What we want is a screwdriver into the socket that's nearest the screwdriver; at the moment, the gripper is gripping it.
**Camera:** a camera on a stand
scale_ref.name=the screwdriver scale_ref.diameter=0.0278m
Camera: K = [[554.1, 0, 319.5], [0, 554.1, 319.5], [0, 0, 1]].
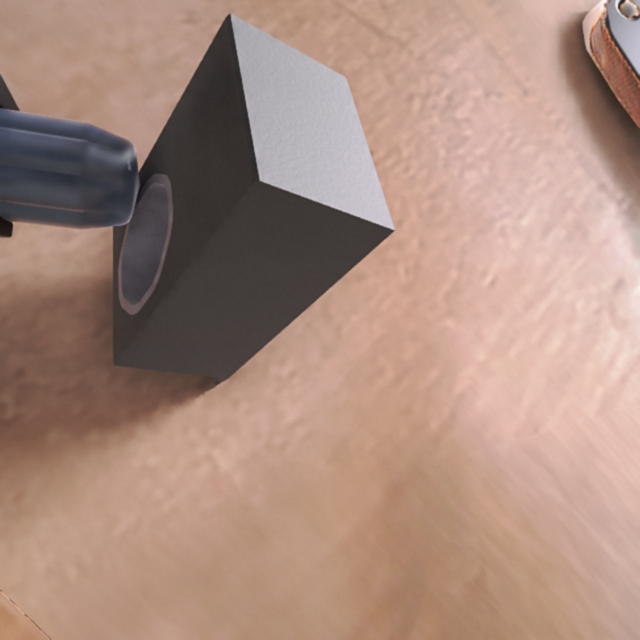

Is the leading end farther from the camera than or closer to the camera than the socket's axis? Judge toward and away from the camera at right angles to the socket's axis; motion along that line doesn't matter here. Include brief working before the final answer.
Leading end at (139, 185), socket at (143, 243)
Gap along the axis ≈ 2.0 mm
Pushed straight in, it lands at (146, 187)
Its miss has a component of 9.9 px farther from the camera
Scale that way ≈ 1.12 px/mm
Offset = 9.9 / 1.12 = 8.8 mm
Final answer: Farther
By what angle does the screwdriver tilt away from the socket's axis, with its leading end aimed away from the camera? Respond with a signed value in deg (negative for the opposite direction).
-13
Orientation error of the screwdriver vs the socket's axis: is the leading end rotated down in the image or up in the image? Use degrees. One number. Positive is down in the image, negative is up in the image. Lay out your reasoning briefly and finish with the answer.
Leading end at (139, 185)
20 mm back along its center line: (60, 173)
If it were straight, that would be at (62, 160)
The difference has a component of 12.6 px down in the image
At about 3.9 px/mm, that's 12.6 / 3.9 = 3.2 mm
Its back end leans asin(3.2 / 20) = 9° that way, so its leading end points up in the image
Final answer: -9
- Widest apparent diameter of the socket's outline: 124 px
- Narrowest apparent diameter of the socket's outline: 39 px
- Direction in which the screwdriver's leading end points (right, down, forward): [0.93, 0.06, 0.37]
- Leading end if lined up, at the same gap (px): (135, 241)
